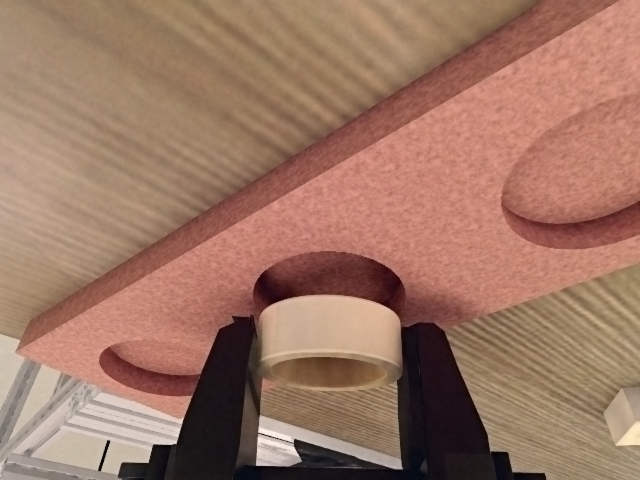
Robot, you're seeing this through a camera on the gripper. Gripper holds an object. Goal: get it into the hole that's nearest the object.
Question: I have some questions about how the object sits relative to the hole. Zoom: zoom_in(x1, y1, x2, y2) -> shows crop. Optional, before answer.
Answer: zoom_in(200, 180, 450, 430)
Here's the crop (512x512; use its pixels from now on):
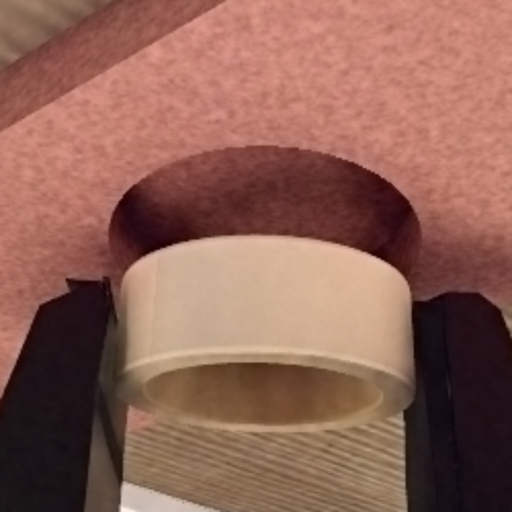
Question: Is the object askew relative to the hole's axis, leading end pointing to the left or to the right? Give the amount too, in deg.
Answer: right, 1°
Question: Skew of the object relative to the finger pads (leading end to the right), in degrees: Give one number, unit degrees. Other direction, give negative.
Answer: 0
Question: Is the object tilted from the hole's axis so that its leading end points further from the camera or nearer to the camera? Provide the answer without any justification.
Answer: nearer
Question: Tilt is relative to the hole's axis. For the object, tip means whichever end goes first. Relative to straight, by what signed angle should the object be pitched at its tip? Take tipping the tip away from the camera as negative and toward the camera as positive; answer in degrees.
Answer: -11°
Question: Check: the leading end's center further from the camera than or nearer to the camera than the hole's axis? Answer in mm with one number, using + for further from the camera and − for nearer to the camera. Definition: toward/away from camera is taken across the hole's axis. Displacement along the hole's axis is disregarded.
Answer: +3
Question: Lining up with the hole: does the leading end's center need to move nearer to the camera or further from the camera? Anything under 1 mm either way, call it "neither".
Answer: nearer
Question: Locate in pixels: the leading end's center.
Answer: (265, 290)
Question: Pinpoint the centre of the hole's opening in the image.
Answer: (264, 247)
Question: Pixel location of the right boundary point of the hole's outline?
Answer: (422, 247)
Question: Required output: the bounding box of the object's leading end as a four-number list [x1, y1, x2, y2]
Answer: [122, 232, 409, 335]
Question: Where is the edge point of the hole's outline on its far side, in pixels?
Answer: (264, 327)
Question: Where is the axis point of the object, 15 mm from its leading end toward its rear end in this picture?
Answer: (263, 397)
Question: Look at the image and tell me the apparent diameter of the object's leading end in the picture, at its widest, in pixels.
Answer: 287 px
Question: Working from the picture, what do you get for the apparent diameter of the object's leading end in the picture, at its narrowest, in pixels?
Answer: 103 px
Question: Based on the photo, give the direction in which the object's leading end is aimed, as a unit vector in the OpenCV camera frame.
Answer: [0.03, -0.86, 0.50]
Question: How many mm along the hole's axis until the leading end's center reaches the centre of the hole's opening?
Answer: 5 mm
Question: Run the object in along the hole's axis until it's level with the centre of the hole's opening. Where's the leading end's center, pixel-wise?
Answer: (265, 258)
